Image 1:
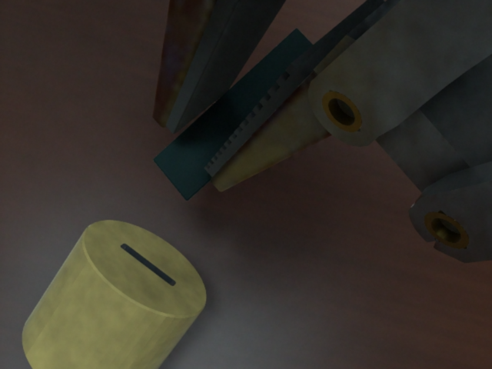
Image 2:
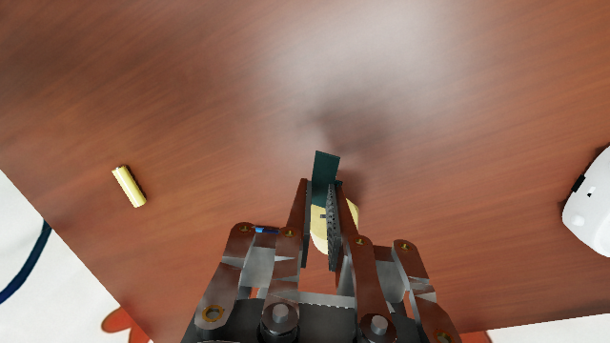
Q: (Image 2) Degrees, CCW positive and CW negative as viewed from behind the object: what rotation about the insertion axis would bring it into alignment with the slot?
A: 11°
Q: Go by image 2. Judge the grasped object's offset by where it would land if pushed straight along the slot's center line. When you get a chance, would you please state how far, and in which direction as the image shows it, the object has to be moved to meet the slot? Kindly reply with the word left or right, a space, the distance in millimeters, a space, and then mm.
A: right 9 mm
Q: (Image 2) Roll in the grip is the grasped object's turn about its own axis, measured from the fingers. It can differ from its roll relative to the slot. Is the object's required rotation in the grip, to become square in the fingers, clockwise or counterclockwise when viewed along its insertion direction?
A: Counterclockwise
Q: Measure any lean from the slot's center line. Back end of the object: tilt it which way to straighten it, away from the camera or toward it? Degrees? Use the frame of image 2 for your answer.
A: Toward the camera, 6°
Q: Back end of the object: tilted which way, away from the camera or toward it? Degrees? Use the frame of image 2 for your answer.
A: Away from the camera, 6°
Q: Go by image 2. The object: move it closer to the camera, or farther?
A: Farther
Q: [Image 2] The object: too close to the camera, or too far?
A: Too close
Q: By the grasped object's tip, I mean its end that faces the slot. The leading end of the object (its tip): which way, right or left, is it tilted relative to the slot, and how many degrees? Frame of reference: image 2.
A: Left, 14°
